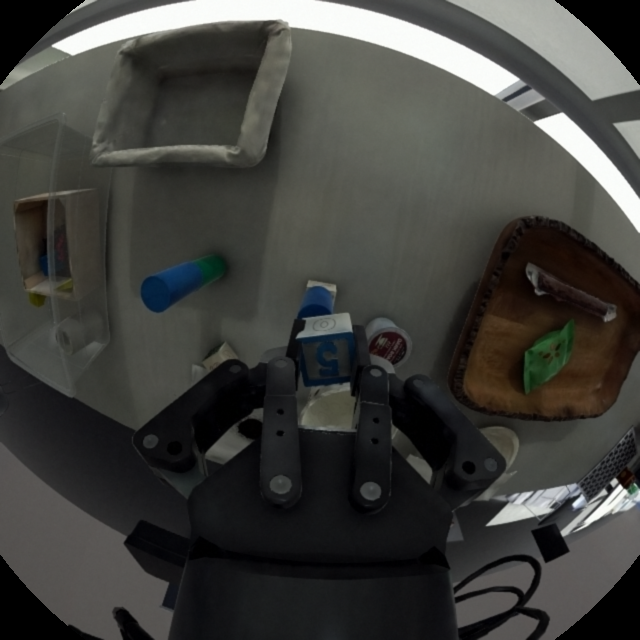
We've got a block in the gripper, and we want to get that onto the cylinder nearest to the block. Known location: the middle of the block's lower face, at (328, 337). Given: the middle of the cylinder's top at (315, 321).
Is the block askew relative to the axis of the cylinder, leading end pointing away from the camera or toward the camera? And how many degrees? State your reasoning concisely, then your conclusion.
If it were straight, the block would be seen about 25° from end-on
It's seen about 25° from end-on
Its tail end leans 25 - 25 = 0°
Final answer: 0 deg

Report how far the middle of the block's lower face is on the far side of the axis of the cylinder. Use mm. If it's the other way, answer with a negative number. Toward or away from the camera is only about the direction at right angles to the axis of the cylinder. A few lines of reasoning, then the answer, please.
Leading end at (328, 337), cylinder at (315, 321)
Gap along the axis ≈ 48.8 mm
Pushed straight on, it lands at (328, 311)
Its miss has a component of 10.4 px toward the camera
Scale that way ≈ 1.2 px/mm
Offset = 10.4 / 1.2 = 8.7 mm
Final answer: -8.7

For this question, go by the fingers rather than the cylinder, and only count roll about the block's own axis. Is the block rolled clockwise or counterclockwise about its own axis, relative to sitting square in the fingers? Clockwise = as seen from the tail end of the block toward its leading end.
Counterclockwise

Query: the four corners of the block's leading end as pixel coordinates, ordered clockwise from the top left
(300, 318), (349, 312), (353, 356), (308, 361)

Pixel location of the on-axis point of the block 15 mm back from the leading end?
(327, 349)

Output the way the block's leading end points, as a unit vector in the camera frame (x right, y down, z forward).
[0.03, -0.36, 0.93]

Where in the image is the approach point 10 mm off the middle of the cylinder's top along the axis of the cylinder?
(314, 326)

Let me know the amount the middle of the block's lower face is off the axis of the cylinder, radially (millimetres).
13.1
